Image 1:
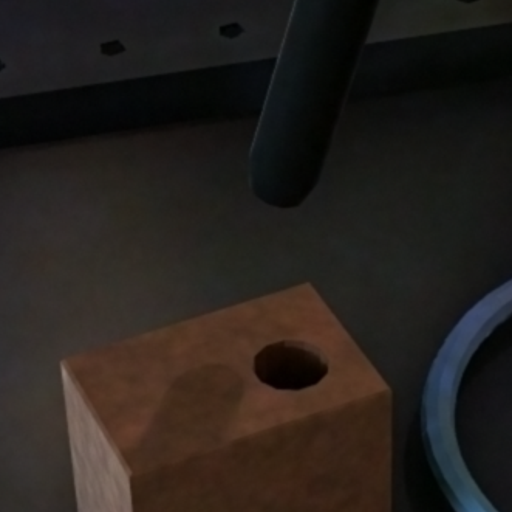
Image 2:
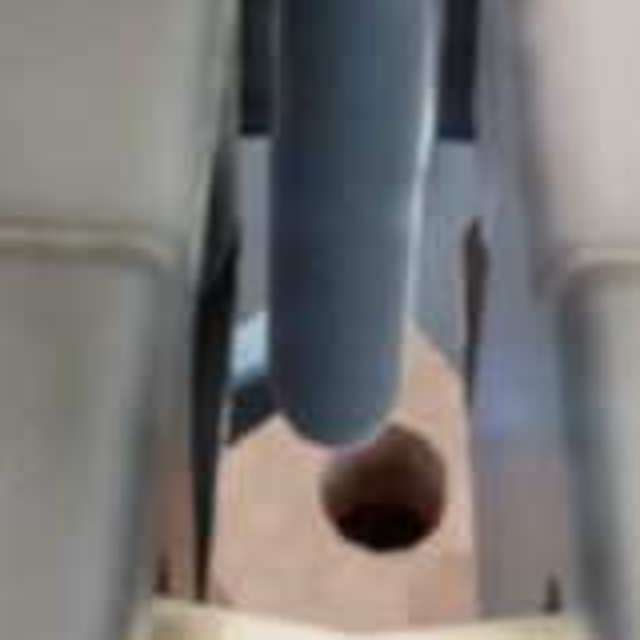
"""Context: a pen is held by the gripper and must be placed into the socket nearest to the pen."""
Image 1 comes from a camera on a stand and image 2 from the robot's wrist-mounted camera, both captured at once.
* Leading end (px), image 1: [278, 187]
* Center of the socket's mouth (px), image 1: [290, 364]
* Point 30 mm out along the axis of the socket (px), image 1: [285, 207]
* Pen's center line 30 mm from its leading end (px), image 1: [329, 25]
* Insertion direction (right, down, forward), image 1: [0.08, 0.77, 0.63]
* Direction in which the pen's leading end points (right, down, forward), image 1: [-0.17, 0.69, 0.70]
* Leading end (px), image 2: [335, 399]
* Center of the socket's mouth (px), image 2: [384, 486]
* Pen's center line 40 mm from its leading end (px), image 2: [348, 54]
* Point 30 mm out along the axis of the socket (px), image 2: [389, 375]
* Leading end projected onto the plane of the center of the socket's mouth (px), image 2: [336, 509]
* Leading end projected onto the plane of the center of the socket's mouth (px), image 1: [283, 345]
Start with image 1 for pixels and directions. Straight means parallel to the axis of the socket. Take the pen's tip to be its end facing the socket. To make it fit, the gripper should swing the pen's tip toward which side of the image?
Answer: Right
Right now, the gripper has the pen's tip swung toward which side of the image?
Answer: Left
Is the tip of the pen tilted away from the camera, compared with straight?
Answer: Yes
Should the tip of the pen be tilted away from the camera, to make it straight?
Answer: No
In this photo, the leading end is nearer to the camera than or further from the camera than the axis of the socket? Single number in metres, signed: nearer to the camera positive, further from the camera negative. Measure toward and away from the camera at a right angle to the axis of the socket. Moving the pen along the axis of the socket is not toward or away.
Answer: -0.005
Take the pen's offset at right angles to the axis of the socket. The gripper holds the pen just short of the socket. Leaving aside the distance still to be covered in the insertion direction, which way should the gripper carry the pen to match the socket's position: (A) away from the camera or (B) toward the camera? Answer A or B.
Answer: B
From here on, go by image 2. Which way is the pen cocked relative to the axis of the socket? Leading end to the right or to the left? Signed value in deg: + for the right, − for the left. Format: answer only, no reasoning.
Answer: -1
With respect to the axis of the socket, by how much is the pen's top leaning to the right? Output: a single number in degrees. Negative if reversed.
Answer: +1
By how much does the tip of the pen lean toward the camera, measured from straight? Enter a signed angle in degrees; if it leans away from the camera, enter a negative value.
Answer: 16°
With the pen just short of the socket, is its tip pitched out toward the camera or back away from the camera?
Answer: Out toward the camera
